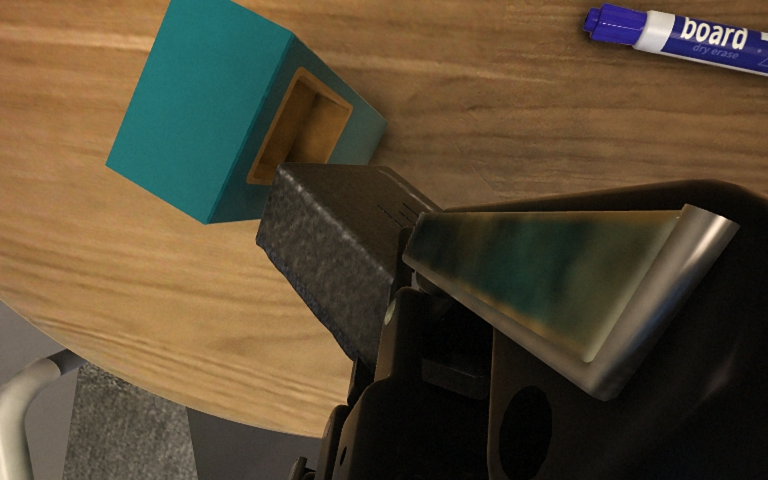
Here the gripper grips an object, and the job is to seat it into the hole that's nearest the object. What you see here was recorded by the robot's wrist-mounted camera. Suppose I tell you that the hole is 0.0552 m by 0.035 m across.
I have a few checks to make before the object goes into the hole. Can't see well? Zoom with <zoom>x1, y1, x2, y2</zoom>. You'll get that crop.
<zoom>130, 0, 510, 380</zoom>
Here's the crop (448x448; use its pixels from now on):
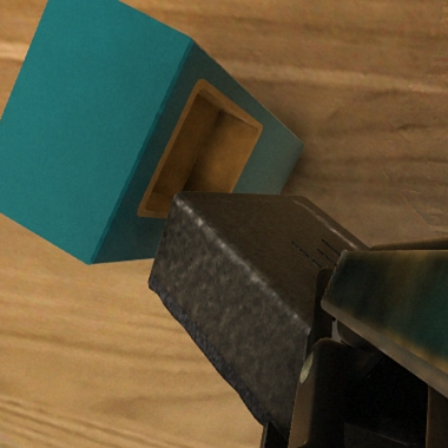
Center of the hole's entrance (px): x=209, y=164
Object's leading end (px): x=228, y=234
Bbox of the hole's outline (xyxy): [142, 85, 259, 217]
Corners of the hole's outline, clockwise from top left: x=200, y=85, x=259, y=129, x=216, y=217, x=142, y=211
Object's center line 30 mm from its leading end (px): x=290, y=294
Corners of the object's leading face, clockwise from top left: x=172, y=187, x=302, y=193, x=269, y=268, x=143, y=281
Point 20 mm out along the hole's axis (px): x=265, y=194
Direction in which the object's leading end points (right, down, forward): [-0.63, -0.59, 0.51]
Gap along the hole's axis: 16.3 mm
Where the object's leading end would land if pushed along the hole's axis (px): x=183, y=208

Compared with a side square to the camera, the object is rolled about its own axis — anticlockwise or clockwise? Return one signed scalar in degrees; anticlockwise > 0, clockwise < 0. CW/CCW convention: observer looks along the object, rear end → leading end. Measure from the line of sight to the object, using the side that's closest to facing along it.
34

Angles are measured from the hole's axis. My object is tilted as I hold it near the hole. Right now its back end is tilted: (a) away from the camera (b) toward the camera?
b

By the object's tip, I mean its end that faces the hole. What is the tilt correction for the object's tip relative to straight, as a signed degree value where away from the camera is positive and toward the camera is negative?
-25°

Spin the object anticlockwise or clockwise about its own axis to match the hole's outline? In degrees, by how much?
Clockwise, 18 degrees

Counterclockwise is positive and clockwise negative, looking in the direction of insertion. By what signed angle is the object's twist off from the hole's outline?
+18°

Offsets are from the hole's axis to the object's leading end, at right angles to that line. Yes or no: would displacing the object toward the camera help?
No

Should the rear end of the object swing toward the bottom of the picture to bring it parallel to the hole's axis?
No
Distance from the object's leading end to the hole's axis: 15.8 mm
